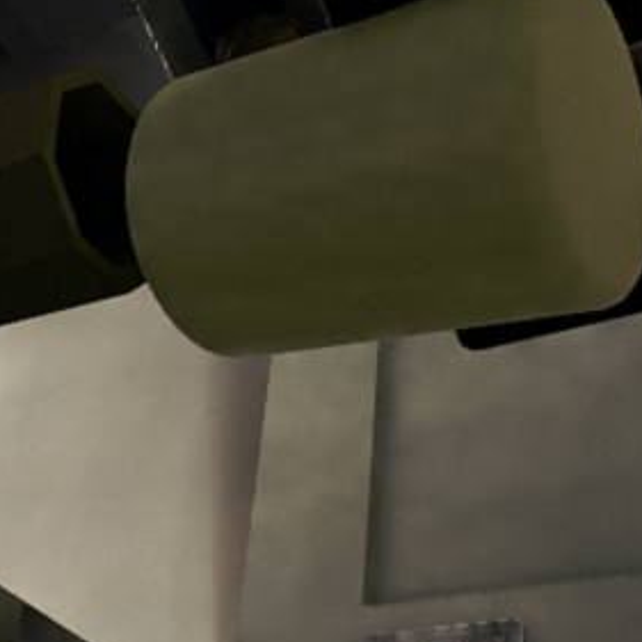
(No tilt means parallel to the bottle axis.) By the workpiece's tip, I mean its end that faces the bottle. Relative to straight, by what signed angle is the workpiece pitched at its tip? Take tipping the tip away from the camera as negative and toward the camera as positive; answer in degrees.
-11.4°

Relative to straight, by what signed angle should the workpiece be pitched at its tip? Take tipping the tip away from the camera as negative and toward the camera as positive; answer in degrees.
+11.4°

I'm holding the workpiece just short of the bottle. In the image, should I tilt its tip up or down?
Down

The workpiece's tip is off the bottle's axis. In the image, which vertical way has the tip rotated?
Up

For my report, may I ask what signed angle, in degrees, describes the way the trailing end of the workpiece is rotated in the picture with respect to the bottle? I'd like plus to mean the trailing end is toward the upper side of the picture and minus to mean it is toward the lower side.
-2.8°

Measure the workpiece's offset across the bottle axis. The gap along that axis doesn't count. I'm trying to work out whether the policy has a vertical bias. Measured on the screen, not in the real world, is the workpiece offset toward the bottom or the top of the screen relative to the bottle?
Bottom

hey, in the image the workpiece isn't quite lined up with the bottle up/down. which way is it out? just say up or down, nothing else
down

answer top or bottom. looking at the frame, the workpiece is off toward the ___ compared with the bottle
bottom
